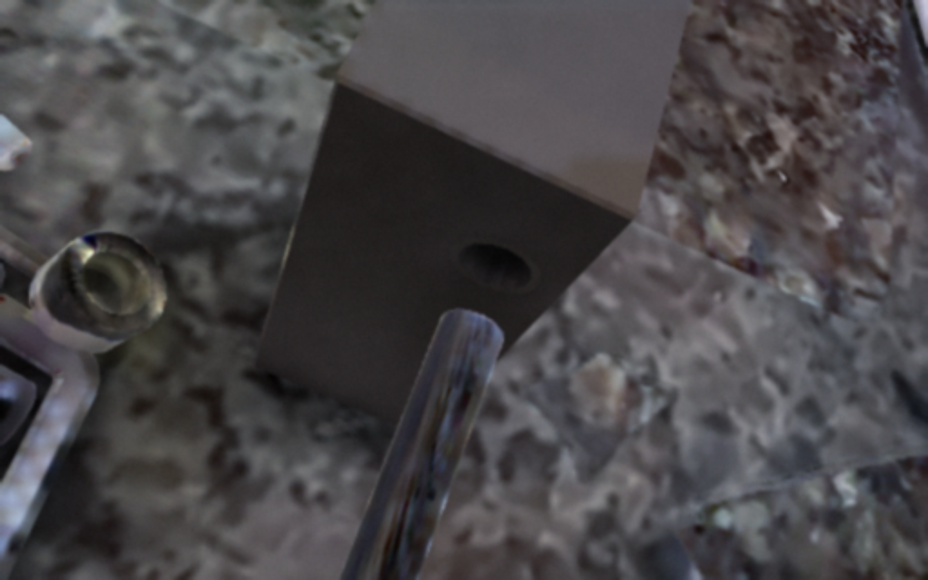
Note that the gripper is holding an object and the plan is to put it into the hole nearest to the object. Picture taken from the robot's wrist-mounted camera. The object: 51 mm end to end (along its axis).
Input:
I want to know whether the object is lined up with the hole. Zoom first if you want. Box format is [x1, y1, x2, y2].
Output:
[240, 110, 710, 580]
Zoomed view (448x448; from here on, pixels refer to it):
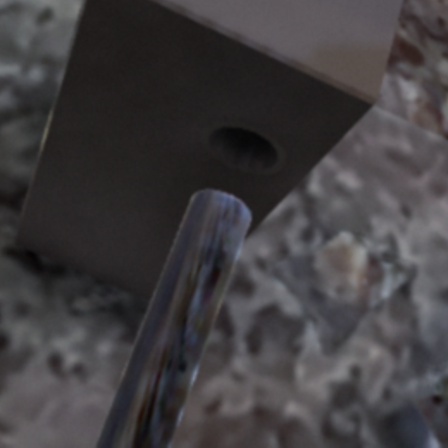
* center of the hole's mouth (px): [242, 149]
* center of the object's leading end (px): [223, 203]
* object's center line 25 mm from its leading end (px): [143, 417]
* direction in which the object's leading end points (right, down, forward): [0.33, -0.85, 0.41]
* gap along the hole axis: 6.1 mm
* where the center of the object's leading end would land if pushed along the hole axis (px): [238, 159]
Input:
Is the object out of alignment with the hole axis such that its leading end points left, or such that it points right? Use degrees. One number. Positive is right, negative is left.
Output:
+1
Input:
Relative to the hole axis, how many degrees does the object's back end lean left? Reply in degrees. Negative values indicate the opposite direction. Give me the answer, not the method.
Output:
+1
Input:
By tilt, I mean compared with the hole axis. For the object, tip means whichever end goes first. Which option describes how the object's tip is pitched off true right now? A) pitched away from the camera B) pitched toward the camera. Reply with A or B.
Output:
B
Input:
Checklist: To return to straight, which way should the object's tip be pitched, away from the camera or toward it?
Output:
The tip should be pitched 6° away from the camera.
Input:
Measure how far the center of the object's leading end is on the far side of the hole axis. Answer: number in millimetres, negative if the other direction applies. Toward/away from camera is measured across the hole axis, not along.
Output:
+2.4
